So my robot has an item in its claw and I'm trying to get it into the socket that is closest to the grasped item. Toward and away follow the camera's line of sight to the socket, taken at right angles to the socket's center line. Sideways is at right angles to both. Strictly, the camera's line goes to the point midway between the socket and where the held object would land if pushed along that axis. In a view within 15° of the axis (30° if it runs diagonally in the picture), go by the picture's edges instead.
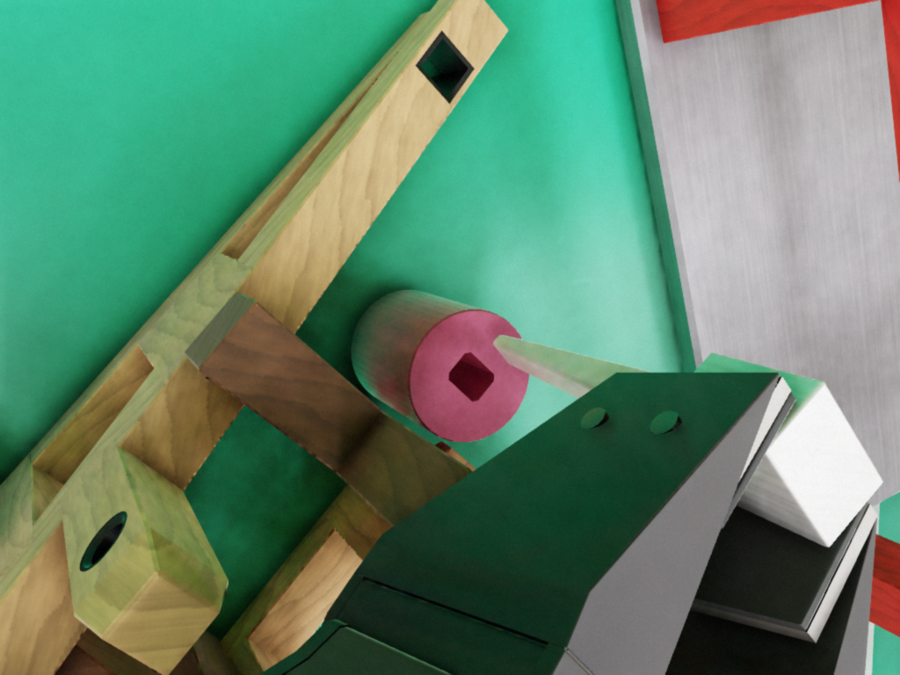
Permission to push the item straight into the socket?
Not yet. Twist the item 6.4 degrees counterclockwise, as seen from its back end. Move the item 8.3 mm down in the image and 1.6 mm closer to the camera. Then slide it straight in.
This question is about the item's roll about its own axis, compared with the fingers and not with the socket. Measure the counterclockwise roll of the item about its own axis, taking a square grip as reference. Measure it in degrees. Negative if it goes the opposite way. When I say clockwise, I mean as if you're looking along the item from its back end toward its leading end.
-1.8
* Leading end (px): (504, 348)
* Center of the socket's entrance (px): (471, 377)
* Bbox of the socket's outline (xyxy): [445, 349, 496, 404]
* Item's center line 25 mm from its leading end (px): (568, 372)
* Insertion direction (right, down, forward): [-0.43, -0.16, 0.89]
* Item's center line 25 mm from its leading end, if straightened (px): (568, 371)
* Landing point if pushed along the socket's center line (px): (491, 344)
